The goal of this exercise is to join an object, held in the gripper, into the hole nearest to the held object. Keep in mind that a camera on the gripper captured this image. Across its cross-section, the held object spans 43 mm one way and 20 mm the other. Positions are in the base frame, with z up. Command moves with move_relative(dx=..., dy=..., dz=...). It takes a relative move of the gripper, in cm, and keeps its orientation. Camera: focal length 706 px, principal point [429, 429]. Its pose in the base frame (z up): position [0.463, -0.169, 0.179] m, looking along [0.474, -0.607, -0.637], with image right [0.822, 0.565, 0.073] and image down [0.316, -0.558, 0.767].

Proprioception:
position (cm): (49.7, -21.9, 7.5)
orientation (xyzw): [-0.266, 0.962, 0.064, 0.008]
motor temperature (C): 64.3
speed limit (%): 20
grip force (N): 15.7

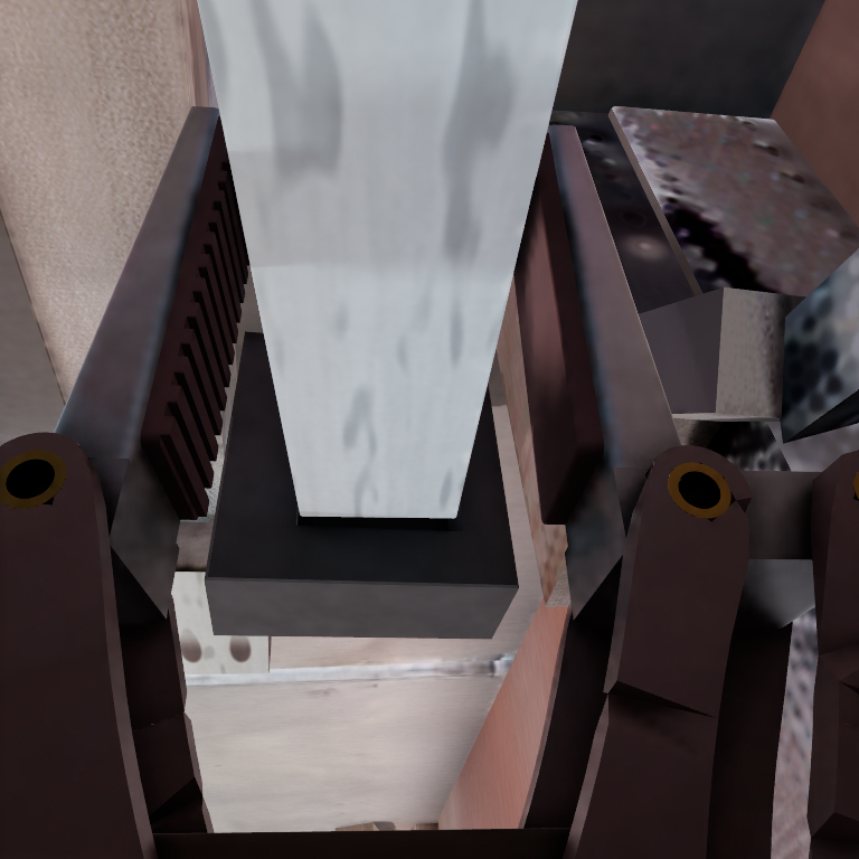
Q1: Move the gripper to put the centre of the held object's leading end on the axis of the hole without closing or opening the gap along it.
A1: move_relative(dx=0.1, dy=0.0, dz=0.0)
